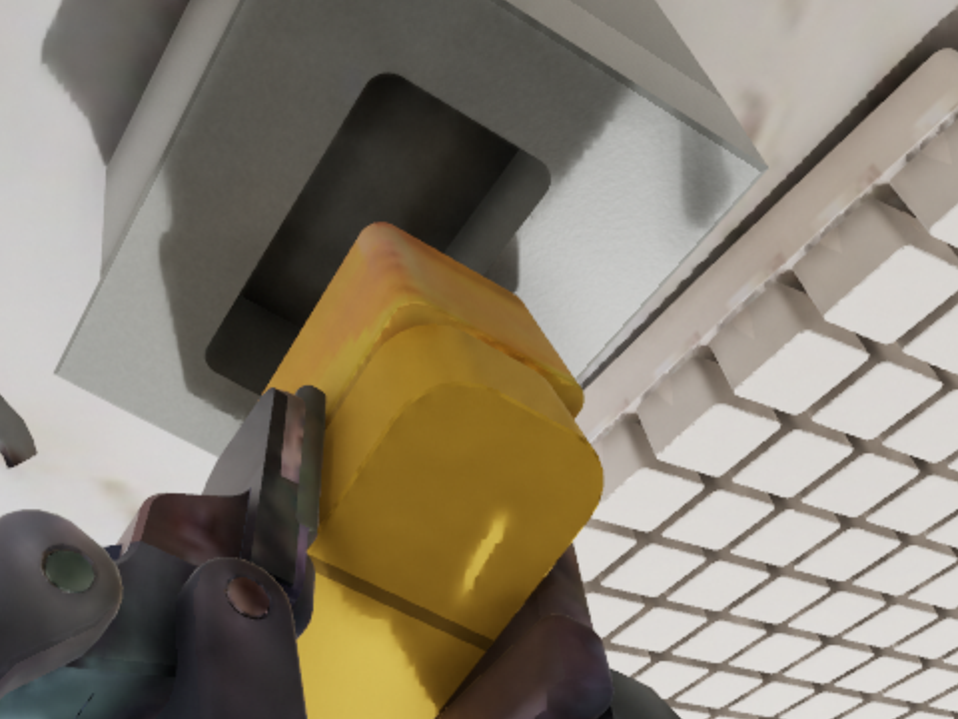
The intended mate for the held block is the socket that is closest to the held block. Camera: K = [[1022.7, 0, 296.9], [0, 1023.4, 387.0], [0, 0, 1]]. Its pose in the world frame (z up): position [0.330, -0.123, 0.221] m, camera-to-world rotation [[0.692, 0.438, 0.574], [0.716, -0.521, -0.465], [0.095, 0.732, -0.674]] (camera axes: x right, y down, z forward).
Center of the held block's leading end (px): [354, 412]
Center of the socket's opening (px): [364, 276]
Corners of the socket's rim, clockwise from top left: [379, 62], [561, 173], [352, 444], [197, 362]
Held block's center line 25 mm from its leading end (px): [370, 481]
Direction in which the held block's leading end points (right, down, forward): [-0.05, -0.40, 0.91]
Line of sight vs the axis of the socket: 28.2°
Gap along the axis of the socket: 13 mm
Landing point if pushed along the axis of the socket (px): [360, 373]
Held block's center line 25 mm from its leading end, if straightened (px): [342, 505]
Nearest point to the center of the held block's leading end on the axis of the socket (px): [359, 312]
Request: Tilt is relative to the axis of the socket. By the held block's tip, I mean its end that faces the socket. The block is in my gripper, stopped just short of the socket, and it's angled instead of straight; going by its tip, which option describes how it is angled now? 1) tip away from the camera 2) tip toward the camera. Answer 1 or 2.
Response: 1
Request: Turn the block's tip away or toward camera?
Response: toward
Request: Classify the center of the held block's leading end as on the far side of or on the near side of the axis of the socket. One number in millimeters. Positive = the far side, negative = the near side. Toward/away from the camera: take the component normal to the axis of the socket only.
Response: 20
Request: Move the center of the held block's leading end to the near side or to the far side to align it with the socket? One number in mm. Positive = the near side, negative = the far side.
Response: 20
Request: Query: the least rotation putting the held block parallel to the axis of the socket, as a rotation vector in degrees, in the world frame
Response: [14, 1, 4]
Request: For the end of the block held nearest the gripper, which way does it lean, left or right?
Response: right
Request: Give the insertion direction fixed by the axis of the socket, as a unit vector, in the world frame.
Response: [0.31, 0.00, -0.95]
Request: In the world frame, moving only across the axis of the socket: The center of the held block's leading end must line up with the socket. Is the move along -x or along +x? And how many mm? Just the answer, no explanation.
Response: 14 mm -x
